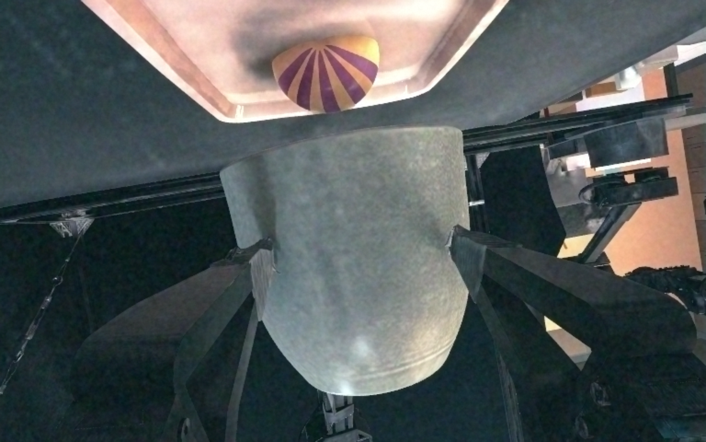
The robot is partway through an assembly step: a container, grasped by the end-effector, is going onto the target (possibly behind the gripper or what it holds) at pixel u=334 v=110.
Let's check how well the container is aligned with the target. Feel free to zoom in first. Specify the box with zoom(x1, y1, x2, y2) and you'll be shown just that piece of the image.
zoom(170, 0, 590, 420)
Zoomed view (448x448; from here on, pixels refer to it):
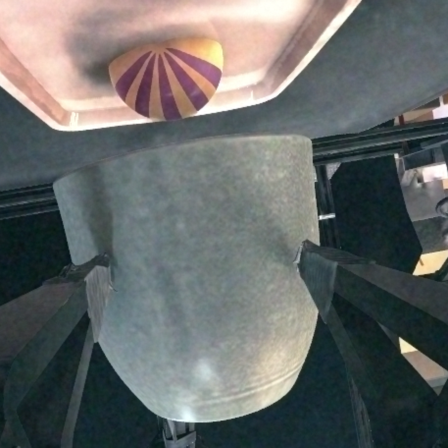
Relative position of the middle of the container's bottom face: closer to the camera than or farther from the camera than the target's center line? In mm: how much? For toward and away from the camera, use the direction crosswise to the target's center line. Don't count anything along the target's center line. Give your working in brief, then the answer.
Leading end at [183, 165], target at [175, 117]
Gap along the axis ≈ 24.5 mm
Pushed straight on, it lands at [175, 116]
Its miss has a component of 0.9 px closer to the camera
Scale that way ≈ 0.55 px/mm
Offset = 0.9 / 0.55 = 1.6 mm
=> 1.6 mm closer
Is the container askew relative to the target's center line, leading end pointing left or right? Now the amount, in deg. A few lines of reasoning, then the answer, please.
Leading end at [183, 165]
50 mm back along its center line: [200, 264]
If it were straight, that would be at [200, 264]
The difference has a component of 0.6 px left
At about 2.0 px/mm, that's 0.6 / 2.0 = 0.3 mm
Its tail end leans asin(0.3 / 50) = 0° that way
=> 0 deg
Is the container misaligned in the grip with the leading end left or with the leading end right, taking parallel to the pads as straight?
Left
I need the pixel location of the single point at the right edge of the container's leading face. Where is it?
[307, 145]
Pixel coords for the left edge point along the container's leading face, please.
[60, 186]
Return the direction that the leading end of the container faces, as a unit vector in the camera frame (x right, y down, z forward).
[-0.16, -0.99, -0.02]
